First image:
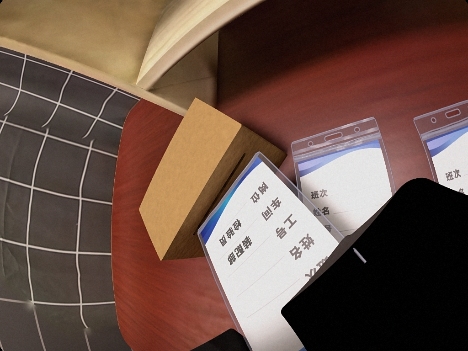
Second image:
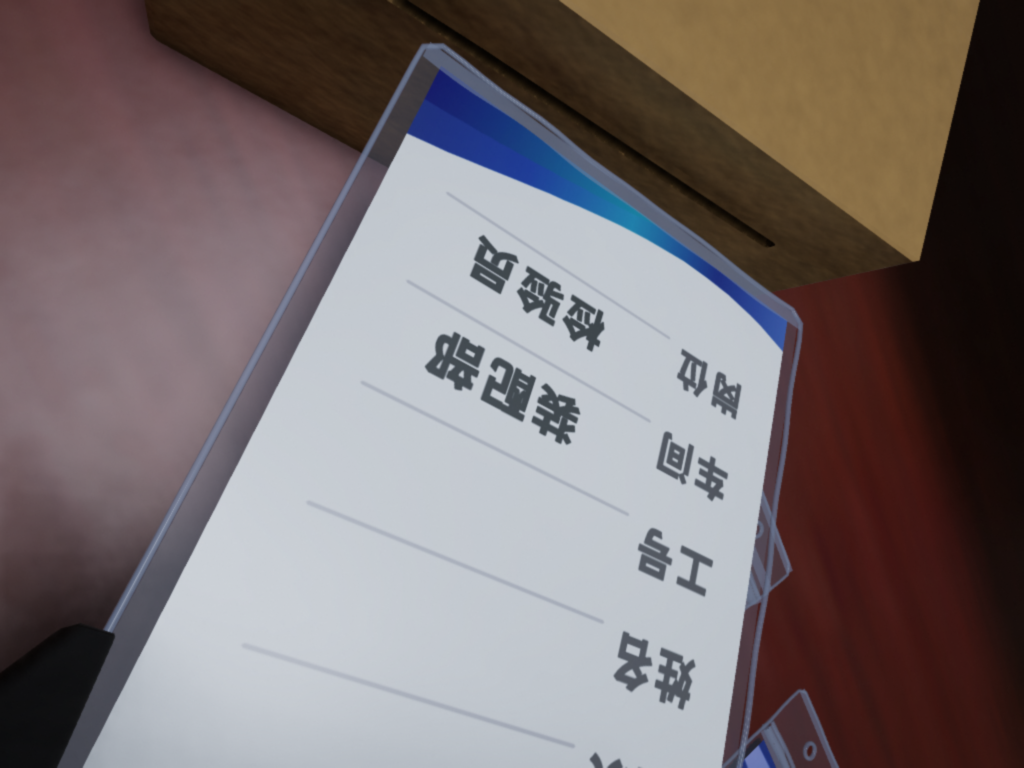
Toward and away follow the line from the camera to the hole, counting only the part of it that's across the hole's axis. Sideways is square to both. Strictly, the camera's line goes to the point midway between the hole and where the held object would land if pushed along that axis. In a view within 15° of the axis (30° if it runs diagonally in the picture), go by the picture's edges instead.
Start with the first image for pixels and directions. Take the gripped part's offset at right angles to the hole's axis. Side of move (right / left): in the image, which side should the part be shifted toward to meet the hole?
Left
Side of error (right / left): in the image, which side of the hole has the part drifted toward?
Right
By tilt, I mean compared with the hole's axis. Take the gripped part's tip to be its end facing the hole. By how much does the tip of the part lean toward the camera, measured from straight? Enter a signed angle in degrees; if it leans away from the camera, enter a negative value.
-9°
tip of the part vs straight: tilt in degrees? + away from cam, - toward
+9°
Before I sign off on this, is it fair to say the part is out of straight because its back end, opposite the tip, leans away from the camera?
No
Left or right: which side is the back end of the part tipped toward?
Left
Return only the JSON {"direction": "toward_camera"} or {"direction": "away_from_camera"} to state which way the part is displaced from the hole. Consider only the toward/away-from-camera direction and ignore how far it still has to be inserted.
{"direction": "toward_camera"}
